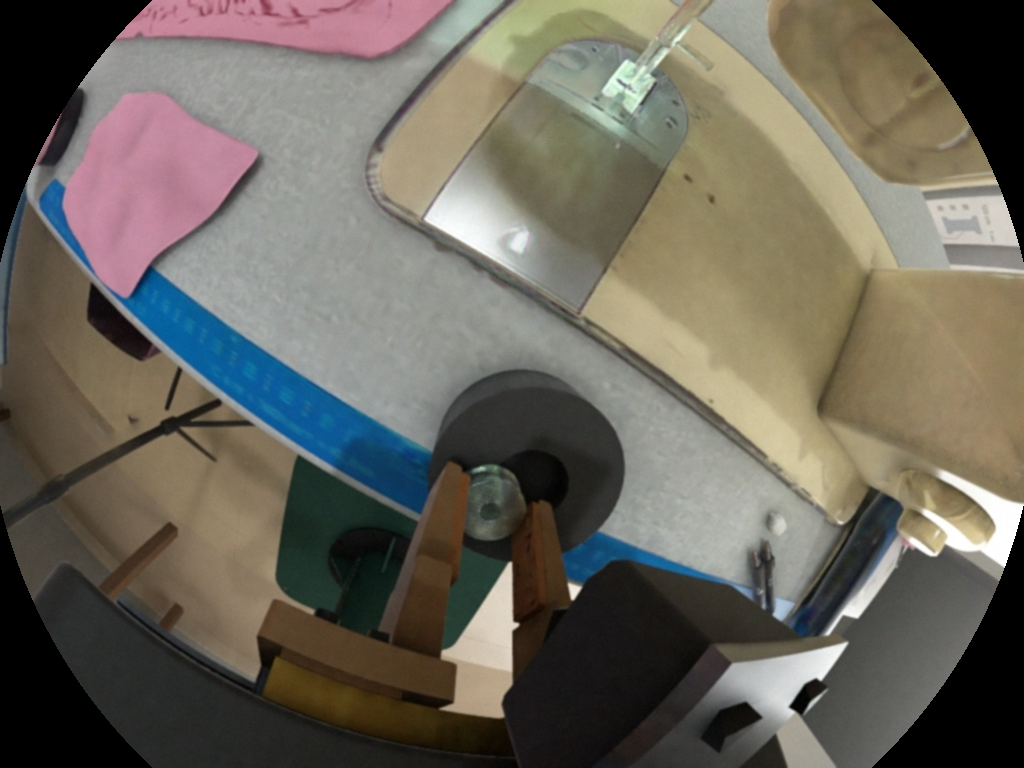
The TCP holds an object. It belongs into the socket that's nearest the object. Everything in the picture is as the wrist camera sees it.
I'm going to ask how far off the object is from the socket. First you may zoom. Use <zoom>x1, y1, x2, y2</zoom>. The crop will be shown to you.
<zoom>340, 340, 620, 620</zoom>
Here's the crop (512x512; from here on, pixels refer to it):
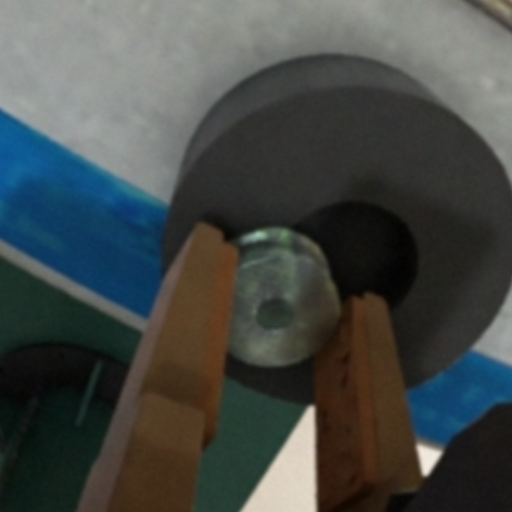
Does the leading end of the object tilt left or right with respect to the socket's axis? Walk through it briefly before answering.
Leading end at (269, 281)
10 mm back along its center line: (274, 312)
If it were straight, that would be at (271, 312)
The difference has a component of 3.1 px right
At about 6.41 px/mm, that's 3.1 / 6.41 = 0.5 mm
Its tail end leans asin(0.5 / 10) = 3° that way, so its leading end points left
=> Left
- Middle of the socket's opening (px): (347, 268)
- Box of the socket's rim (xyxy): [274, 201, 419, 328]
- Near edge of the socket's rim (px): (337, 202)
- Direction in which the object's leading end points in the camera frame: [-0.14, -0.21, 0.97]
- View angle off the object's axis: 30°
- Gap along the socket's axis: 1.5 mm
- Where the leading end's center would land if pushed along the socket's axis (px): (268, 276)
